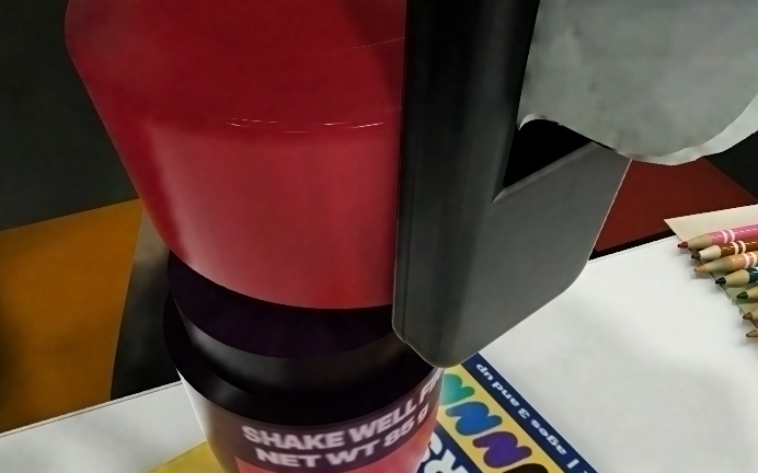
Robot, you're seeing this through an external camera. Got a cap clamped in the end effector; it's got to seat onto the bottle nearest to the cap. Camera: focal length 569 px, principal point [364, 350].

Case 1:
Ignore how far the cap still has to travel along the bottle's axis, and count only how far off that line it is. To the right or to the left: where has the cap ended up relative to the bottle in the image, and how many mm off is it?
To the right, 7.1 mm

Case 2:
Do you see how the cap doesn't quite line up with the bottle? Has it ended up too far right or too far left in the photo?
It's ended up too far right.

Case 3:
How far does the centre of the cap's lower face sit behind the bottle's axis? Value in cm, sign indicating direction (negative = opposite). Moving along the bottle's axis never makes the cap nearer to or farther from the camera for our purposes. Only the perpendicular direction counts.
-0.59

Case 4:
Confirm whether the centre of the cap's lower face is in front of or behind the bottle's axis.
In front

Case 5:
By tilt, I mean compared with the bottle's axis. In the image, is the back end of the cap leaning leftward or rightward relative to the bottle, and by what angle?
Leftward, 4.0°

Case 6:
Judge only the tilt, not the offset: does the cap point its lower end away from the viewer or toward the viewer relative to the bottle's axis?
Away

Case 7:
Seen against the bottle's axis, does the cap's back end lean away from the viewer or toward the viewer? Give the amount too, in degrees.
Toward, 3.4°

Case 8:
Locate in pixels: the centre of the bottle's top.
[304, 250]

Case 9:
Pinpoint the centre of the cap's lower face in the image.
[351, 147]

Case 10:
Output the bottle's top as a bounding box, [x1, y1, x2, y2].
[166, 168, 440, 359]

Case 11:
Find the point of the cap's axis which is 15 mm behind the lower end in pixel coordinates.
[338, 18]

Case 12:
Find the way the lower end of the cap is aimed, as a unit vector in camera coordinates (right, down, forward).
[0.06, 0.55, 0.83]

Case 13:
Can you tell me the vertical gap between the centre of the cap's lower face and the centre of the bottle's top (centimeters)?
2.16 cm

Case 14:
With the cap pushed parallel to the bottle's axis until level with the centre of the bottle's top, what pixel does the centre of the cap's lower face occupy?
[353, 274]

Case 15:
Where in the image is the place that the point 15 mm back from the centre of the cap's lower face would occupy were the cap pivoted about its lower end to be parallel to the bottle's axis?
[348, 13]
